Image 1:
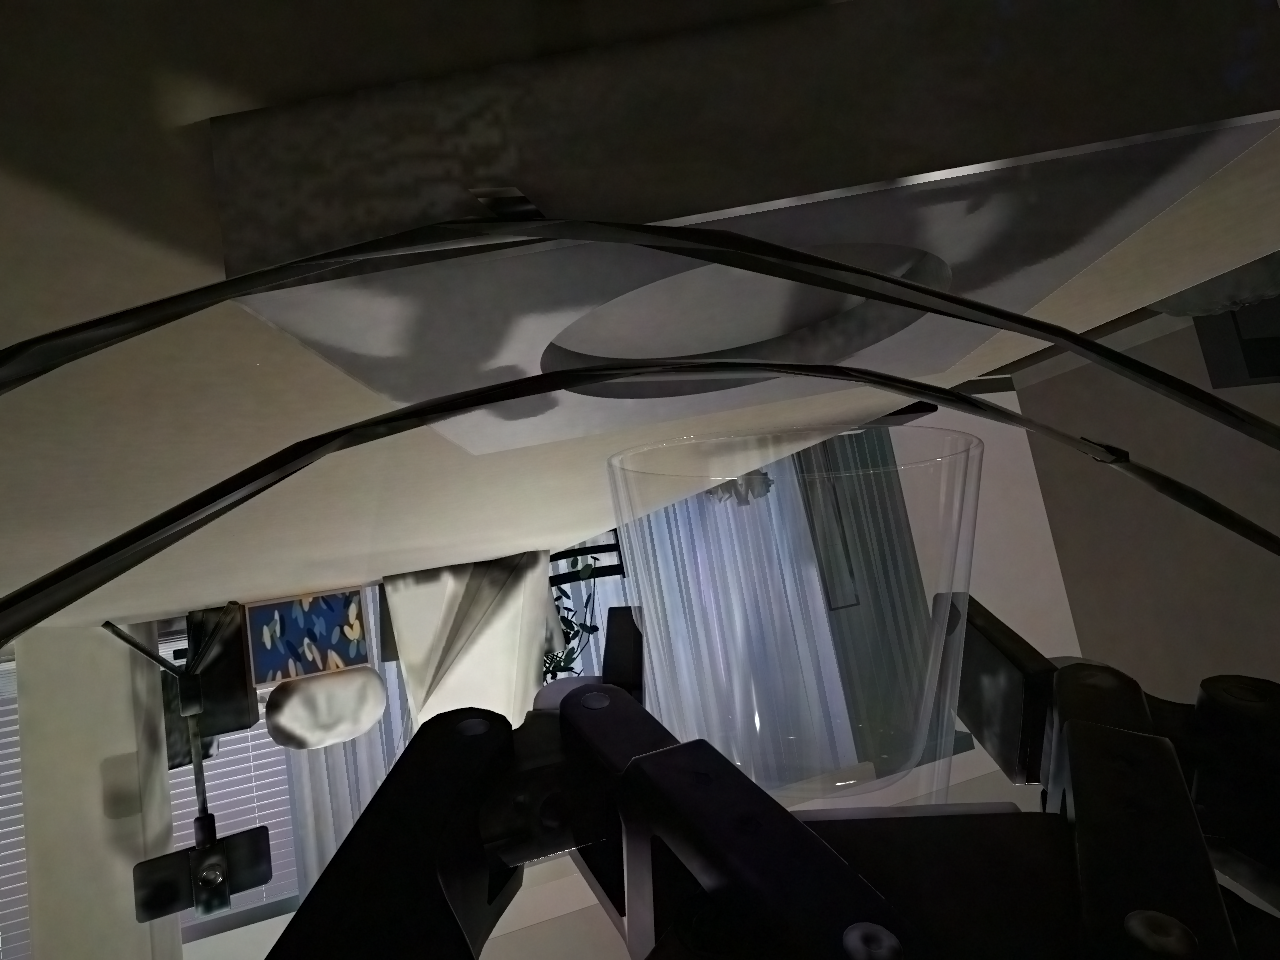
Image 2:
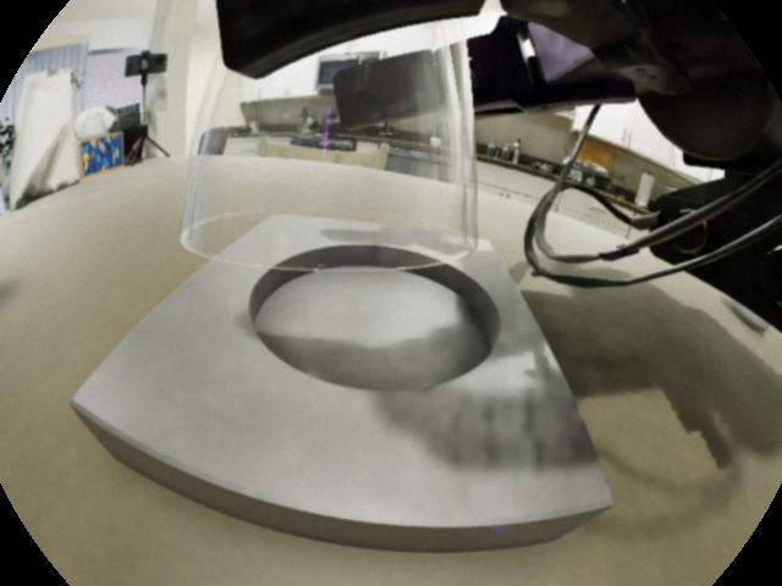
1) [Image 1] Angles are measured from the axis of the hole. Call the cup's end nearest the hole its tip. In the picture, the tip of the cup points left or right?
right
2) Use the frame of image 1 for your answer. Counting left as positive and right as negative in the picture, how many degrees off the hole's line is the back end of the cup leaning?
9°
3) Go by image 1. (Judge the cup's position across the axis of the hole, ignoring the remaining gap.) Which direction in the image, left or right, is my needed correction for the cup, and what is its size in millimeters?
Left, 4.3 mm
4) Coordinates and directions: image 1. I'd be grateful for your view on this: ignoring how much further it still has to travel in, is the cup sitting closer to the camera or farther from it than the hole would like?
farther
